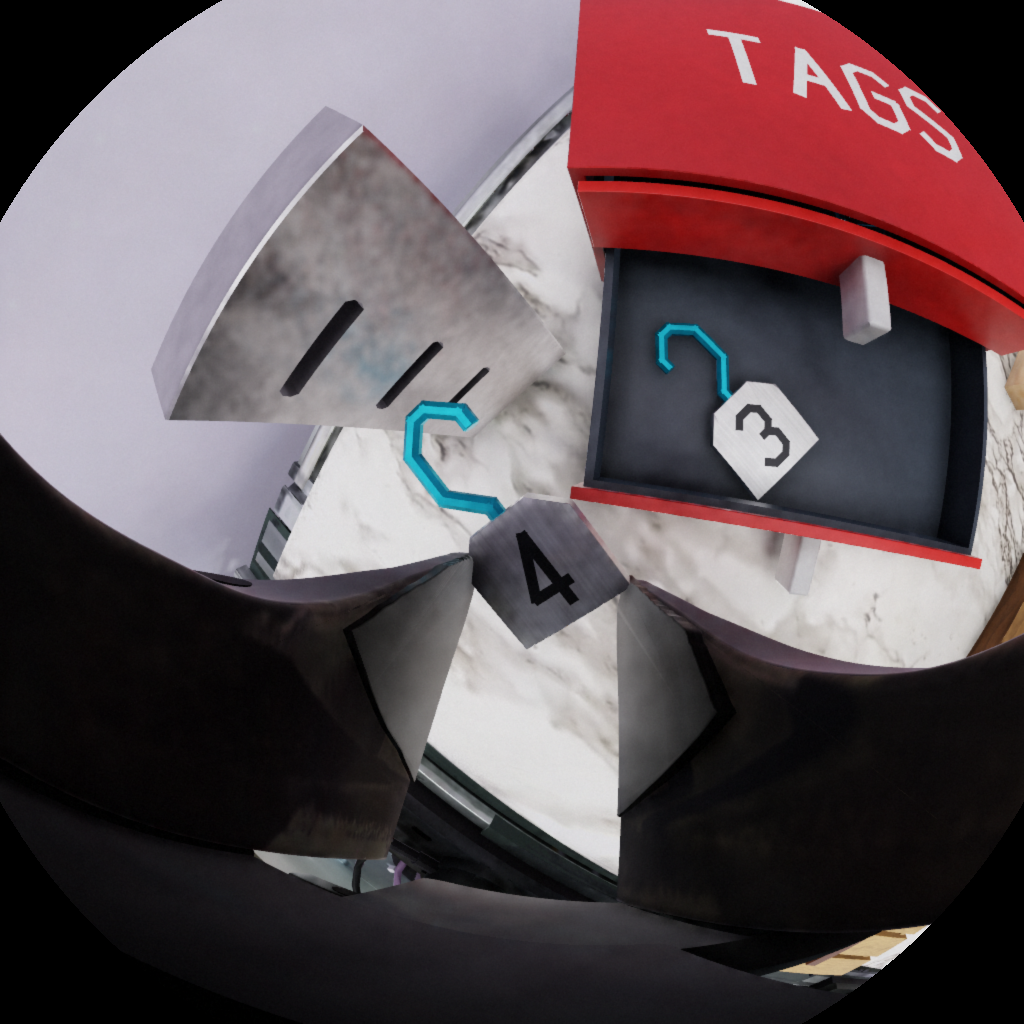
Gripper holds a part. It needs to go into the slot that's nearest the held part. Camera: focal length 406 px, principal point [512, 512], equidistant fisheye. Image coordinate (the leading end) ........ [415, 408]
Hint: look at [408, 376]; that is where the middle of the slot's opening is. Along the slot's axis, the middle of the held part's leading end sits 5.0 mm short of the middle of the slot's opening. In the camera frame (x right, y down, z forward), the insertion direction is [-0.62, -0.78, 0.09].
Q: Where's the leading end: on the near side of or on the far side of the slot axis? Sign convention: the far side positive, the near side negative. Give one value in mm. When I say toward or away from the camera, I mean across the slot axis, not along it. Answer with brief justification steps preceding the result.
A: Leading end at [415, 408], slot at [408, 376]
Gap along the axis ≈ 5.0 mm
Pushed straight in, it lands at [404, 395]
Its miss has a component of 12.4 px to the far side
Scale that way ≈ 1.82 px/mm
Offset = 12.4 / 1.82 = 6.8 mm
Answer: 6.8

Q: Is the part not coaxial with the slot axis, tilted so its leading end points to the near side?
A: Yes

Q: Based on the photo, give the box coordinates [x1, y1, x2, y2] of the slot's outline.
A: [373, 339, 445, 409]

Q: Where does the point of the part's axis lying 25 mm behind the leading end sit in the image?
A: [473, 483]

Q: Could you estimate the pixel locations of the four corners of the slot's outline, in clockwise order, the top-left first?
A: [435, 339], [445, 344], [385, 409], [373, 407]

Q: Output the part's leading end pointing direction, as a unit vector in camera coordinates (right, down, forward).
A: [-0.62, -0.79, -0.05]

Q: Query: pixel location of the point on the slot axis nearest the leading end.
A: [419, 389]

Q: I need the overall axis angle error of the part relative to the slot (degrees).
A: 8
